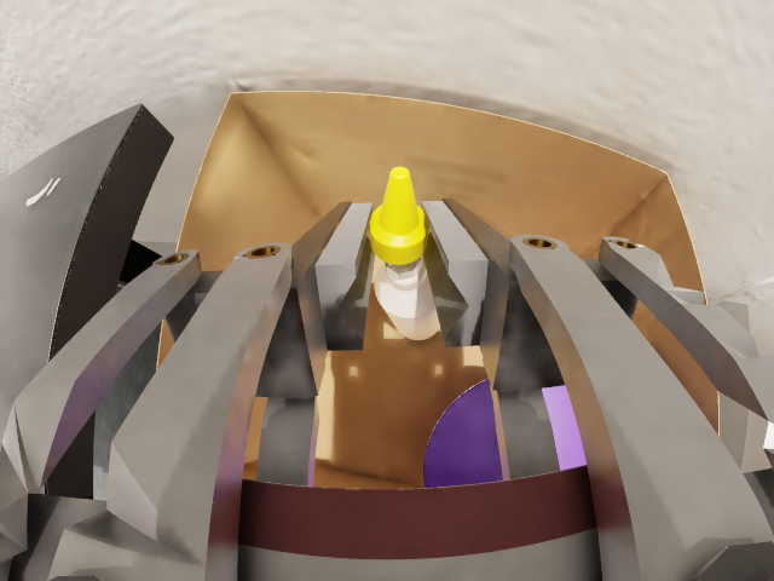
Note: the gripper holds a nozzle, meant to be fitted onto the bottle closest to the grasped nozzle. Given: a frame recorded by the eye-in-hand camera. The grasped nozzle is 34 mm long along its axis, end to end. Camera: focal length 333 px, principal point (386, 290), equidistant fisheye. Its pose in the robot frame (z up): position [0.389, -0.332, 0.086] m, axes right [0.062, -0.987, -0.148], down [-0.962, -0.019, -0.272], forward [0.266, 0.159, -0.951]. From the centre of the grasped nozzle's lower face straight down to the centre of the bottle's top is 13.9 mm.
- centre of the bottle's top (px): (402, 255)
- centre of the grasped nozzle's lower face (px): (398, 242)
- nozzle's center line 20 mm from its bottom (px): (399, 204)
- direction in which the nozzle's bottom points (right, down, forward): [0.02, 0.45, 0.89]
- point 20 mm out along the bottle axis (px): (395, 233)
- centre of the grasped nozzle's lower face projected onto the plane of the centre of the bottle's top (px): (402, 256)
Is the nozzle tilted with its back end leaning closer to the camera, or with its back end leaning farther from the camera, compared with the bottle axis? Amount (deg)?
9° farther
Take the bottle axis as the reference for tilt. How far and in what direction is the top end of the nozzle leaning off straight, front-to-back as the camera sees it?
9° away from the camera
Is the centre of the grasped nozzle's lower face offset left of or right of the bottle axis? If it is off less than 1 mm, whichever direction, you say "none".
none
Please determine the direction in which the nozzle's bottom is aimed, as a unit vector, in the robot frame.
[-0.19, 0.12, -0.97]
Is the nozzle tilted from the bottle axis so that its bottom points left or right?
left
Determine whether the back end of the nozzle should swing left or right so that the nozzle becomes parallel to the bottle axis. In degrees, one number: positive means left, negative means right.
10
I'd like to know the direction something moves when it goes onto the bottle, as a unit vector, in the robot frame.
[0.00, 0.00, -1.00]
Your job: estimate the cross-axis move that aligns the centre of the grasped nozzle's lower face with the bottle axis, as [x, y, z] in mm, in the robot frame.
[0.4, 0.3, 0.0]
